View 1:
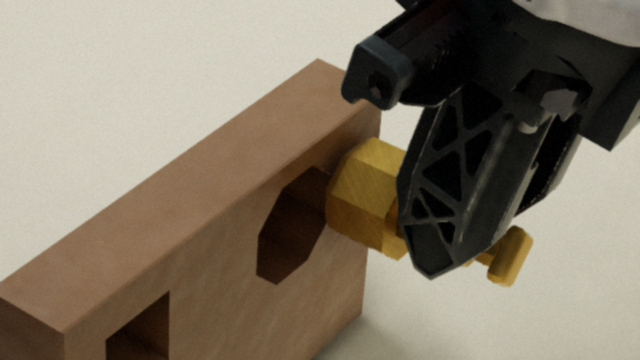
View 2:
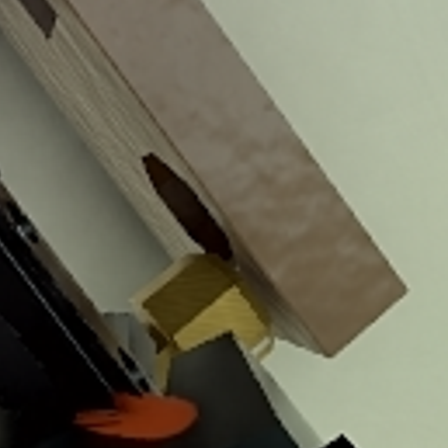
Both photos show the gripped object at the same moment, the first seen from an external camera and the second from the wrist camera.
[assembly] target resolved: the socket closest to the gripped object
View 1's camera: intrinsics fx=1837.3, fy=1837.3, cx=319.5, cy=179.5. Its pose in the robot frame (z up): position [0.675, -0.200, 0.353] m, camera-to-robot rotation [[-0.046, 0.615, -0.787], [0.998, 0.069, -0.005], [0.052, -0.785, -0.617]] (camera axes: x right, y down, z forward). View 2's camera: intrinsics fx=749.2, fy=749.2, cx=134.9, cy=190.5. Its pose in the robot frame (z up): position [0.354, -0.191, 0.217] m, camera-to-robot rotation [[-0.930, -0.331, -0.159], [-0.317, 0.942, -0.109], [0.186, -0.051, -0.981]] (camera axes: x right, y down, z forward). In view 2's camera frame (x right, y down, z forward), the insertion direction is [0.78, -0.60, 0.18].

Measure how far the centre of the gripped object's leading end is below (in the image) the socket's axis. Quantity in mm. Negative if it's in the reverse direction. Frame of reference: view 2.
20.7
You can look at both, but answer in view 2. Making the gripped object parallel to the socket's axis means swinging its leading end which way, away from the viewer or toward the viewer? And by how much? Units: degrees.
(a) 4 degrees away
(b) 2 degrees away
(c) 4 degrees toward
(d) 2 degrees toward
d
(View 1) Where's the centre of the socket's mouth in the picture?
(295, 225)
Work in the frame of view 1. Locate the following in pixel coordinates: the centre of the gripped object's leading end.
(350, 182)
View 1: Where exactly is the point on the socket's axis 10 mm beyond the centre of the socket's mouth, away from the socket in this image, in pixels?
(326, 241)
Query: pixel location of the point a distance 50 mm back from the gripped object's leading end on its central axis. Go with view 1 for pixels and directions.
(514, 258)
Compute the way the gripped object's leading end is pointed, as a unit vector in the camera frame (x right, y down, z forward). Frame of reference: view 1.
[-0.80, -0.38, 0.46]
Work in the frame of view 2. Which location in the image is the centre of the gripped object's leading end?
(238, 292)
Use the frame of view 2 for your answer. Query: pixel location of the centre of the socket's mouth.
(188, 211)
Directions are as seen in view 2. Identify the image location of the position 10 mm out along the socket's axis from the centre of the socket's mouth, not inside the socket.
(153, 239)
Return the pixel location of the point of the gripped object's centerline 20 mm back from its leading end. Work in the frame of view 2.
(169, 350)
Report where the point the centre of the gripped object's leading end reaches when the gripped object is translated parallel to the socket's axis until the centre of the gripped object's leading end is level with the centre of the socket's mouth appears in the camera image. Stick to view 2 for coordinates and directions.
(246, 286)
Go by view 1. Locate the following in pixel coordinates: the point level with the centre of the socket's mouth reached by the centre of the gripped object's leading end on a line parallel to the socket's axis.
(343, 179)
